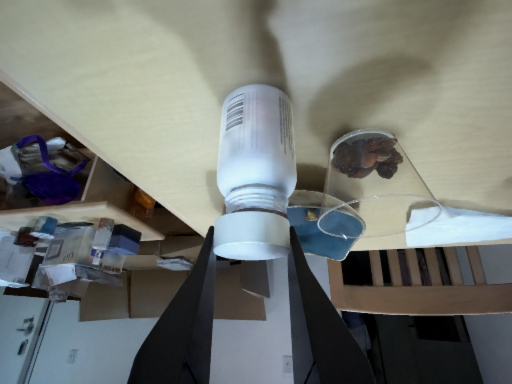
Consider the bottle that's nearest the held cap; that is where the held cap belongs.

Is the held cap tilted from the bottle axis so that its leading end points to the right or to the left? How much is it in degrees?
0 degrees

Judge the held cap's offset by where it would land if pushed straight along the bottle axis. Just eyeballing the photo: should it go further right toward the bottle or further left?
It should go further right.

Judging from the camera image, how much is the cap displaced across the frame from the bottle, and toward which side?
2.9 mm toward the left

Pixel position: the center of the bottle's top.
(256, 221)

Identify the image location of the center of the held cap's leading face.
(251, 224)

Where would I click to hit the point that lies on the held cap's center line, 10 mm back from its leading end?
(251, 240)

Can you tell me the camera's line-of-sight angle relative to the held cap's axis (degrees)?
72 degrees

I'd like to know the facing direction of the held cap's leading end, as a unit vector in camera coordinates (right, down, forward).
[0.00, -0.91, 0.42]

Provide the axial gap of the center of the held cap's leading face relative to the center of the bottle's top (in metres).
0.0014 m

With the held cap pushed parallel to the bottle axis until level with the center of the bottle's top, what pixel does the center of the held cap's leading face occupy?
(252, 222)

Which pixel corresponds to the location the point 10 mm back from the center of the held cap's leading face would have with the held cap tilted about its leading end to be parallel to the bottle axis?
(251, 240)

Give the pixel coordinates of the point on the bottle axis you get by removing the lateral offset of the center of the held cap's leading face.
(256, 223)
